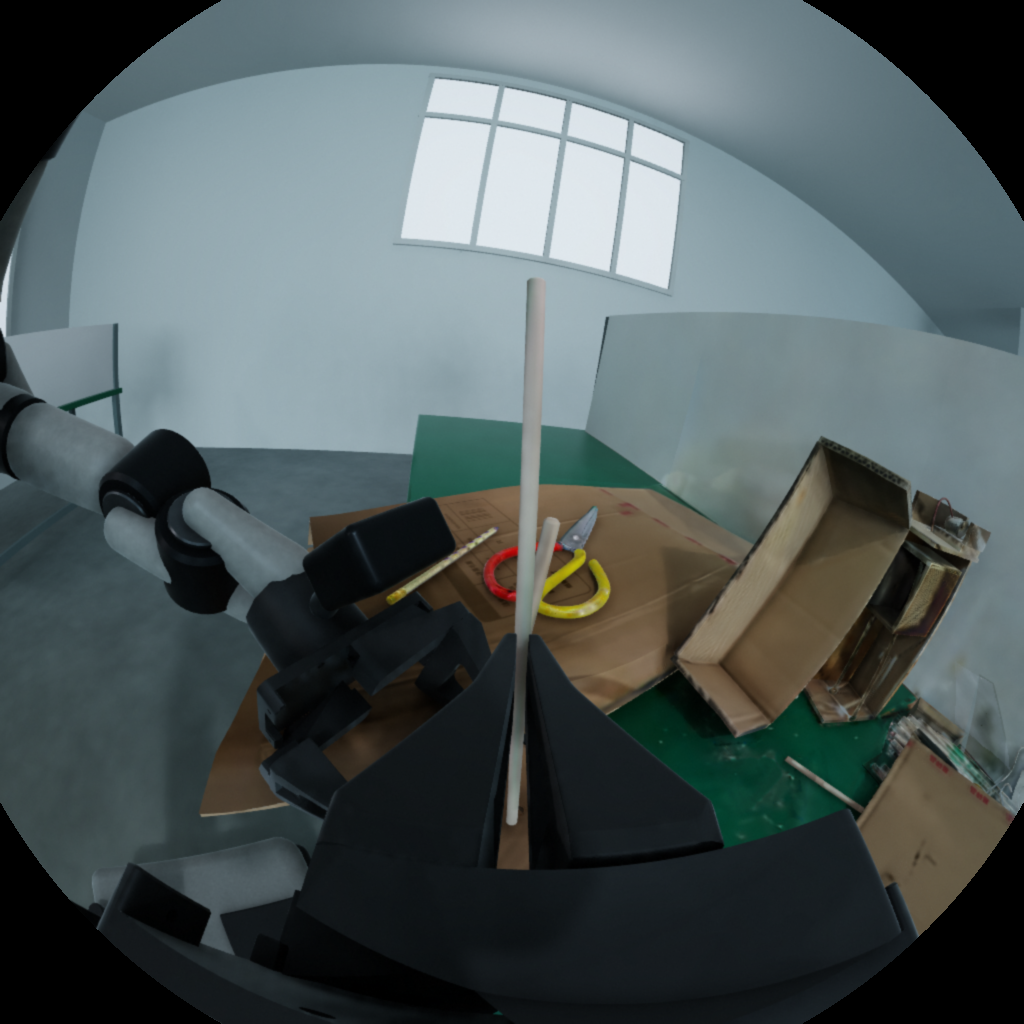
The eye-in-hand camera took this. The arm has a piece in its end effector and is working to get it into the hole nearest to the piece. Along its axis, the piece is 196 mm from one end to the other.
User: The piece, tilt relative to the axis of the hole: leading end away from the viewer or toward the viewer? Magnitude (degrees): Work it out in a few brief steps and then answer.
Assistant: Leading end at [511, 821]
50 mm back along its center line: [515, 754]
If it were straight, that would be at [531, 768]
The difference has a component of 8.7 px away from the viewer
At about 2.29 px/mm, that's 8.7 / 2.29 = 3.8 mm
Its tail end leans asin(3.8 / 50) = 4° that way, so its leading end points toward the viewer
Answer: 4° toward
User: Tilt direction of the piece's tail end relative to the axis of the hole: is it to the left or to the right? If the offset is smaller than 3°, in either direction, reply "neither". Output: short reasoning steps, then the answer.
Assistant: Leading end at [511, 821]
50 mm back along its center line: [515, 754]
If it were straight, that would be at [531, 768]
The difference has a component of 19.3 px to the left
At about 2.86 px/mm, that's 19.3 / 2.86 = 6.7 mm
Its tail end leans asin(6.7 / 50) = 8° that way, so its leading end points to the right
Answer: left
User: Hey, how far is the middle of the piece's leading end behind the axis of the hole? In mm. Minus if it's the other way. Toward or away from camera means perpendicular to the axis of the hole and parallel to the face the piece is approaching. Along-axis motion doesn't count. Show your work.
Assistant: Leading end at [511, 821], hole at [518, 810]
Gap along the axis ≈ 3.1 mm
Pushed straight in, it lands at [510, 824]
Its miss has a component of 16.1 px toward the viewer
Scale that way ≈ 1.88 px/mm
Offset = 16.1 / 1.88 = 8.6 mm
Answer: -8.6
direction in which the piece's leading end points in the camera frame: [-0.03, 0.96, 0.28]
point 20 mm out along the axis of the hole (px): [526, 791]
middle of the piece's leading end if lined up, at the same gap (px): [519, 807]
